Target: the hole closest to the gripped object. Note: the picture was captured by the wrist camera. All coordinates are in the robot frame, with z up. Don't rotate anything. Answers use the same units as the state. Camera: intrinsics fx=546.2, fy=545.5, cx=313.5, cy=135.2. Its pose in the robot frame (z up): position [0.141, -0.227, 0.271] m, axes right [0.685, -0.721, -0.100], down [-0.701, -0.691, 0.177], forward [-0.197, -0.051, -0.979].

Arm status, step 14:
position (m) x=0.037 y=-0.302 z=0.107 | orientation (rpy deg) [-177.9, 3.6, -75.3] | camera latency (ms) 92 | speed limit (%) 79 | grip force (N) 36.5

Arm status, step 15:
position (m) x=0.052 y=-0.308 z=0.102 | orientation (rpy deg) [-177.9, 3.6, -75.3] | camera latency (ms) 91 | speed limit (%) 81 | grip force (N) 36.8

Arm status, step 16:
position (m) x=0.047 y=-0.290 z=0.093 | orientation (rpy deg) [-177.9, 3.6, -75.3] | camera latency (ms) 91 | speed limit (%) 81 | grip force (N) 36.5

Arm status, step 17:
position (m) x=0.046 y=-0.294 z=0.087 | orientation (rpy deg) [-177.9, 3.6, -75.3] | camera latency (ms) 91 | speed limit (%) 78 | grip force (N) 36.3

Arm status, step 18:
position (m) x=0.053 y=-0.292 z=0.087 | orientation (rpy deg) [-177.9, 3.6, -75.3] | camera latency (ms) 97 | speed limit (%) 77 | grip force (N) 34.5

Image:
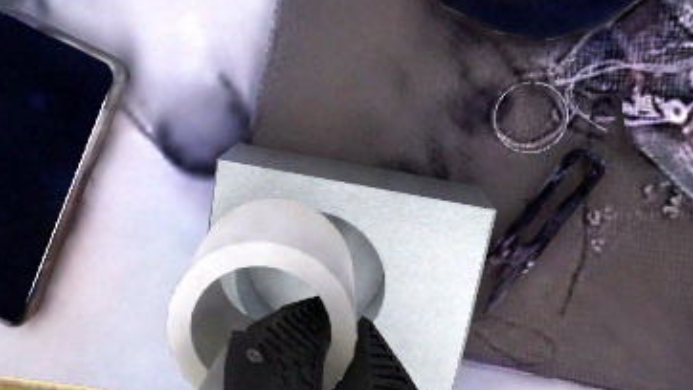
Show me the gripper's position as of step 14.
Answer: x=0.037 y=-0.302 z=0.107

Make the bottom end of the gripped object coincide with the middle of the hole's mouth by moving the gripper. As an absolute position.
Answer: x=0.052 y=-0.310 z=0.068

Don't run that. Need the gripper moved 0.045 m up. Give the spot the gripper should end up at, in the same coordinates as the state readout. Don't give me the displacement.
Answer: x=0.053 y=-0.292 z=0.132
